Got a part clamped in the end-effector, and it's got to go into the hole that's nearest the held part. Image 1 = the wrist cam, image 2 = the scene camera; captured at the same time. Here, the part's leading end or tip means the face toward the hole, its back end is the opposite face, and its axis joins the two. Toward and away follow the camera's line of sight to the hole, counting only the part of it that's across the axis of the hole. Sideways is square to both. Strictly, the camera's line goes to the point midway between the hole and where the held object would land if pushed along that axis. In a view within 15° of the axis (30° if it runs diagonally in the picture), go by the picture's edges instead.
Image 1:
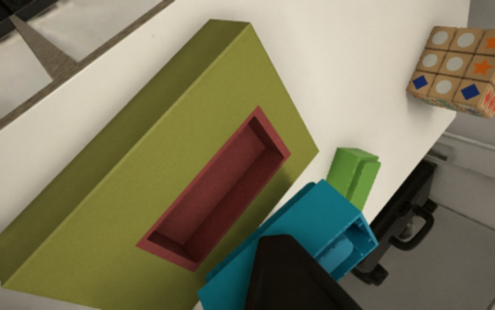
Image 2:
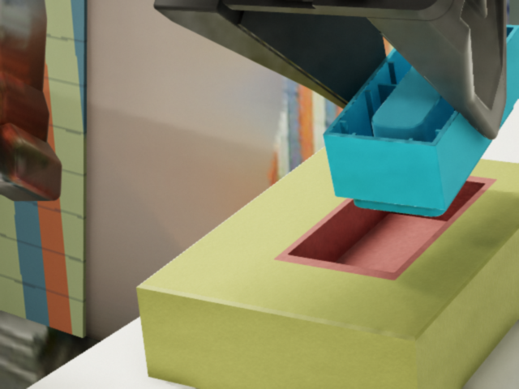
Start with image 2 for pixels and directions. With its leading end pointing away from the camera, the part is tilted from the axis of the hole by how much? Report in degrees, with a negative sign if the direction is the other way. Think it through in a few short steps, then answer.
Leading end at (436, 154)
20 mm back along its center line: (427, 91)
If it were straight, that would be at (433, 85)
The difference has a component of 4.3 px nearer to the camera
At about 1.21 px/mm, that's 4.3 / 1.21 = 3.6 mm
Its back end leans asin(3.6 / 20) = 10° that way, so its leading end points further from the camera
So: 10
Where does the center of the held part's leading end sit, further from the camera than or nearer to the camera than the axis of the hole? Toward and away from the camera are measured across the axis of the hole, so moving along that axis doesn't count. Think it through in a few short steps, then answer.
Image 2: leading end at (436, 154), hole at (390, 217)
Image 1: leading end at (271, 240), hole at (224, 193)
Let g be the gap along the axis, d the offset away from image 2's camera, and s the offset to the right in image 2
s ≈ 13.8 mm
In image 2 it looks 16.8 mm out along the axis: 0.91 g + 0.41 d - 0.01 s = 16.8
In image 1 it looks 2.4 mm across the axis (down is positive): -0.91 d - 0.42 s = 2.4
Solving: g = 22.7 mm, d = -9.0 mm
So: Nearer
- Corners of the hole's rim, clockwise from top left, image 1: (254, 115), (284, 157), (197, 264), (146, 239)
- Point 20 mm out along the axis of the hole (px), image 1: (252, 217)
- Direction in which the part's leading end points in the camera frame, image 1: [-0.46, -0.51, 0.73]
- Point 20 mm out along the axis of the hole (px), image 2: (387, 153)
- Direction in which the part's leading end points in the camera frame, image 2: [0.19, 0.83, 0.53]
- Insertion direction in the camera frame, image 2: [0.09, 0.92, 0.39]
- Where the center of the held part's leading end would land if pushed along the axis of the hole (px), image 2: (439, 228)
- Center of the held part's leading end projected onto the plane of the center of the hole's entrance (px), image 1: (239, 212)
